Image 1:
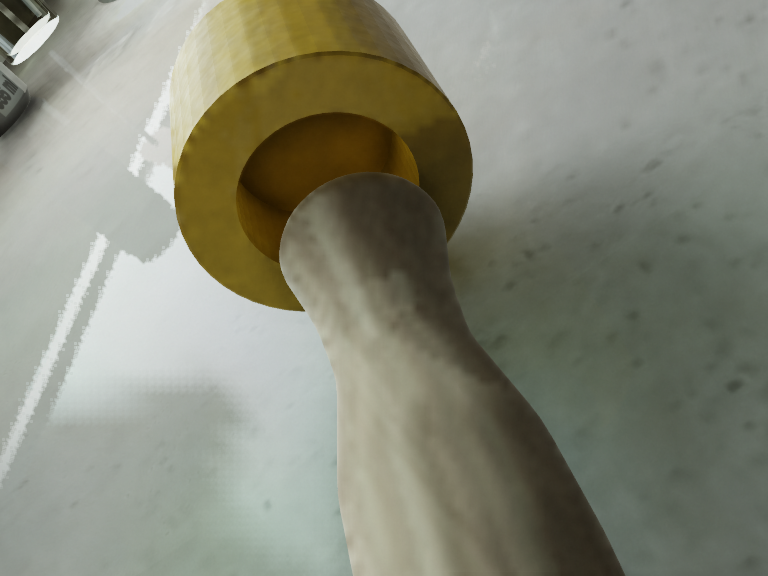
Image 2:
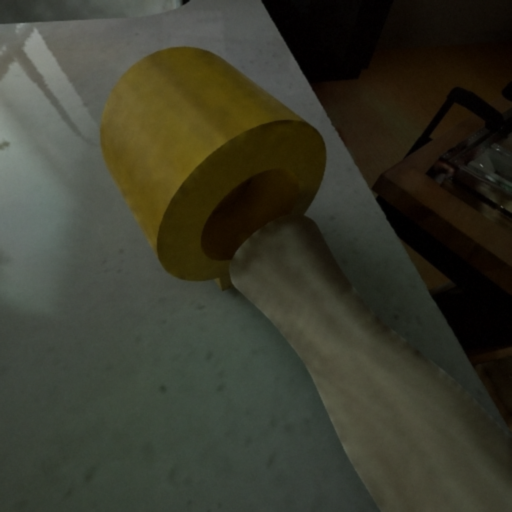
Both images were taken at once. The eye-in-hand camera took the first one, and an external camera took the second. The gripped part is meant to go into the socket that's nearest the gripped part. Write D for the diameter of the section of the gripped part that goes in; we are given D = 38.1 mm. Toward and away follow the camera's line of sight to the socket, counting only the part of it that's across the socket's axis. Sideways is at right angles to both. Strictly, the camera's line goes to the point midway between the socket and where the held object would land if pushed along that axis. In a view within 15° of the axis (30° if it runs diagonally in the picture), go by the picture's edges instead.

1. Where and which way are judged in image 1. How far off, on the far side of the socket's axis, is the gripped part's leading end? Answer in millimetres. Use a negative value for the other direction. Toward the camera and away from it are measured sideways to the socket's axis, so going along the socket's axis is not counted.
6.6

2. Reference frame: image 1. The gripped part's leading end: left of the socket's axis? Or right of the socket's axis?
Right

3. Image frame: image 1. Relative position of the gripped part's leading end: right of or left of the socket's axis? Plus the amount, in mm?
3.5 mm right

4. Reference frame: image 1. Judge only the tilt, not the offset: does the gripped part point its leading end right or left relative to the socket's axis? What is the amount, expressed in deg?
0 deg

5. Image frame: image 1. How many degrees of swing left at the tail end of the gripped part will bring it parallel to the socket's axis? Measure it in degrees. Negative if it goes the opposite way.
0

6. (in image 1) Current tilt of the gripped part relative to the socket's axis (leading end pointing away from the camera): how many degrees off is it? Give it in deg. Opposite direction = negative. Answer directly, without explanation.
-4
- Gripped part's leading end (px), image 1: (357, 231)
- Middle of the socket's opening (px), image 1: (329, 197)
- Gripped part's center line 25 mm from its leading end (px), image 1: (384, 304)
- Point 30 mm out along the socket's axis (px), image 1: (355, 275)
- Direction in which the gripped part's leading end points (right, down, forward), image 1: [-0.25, -0.66, 0.71]
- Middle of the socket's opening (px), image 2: (253, 221)
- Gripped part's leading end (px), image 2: (265, 243)
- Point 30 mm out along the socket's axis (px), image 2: (307, 284)
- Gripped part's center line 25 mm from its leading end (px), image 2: (306, 296)
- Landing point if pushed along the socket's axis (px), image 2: (255, 231)
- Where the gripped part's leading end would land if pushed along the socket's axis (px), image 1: (351, 214)
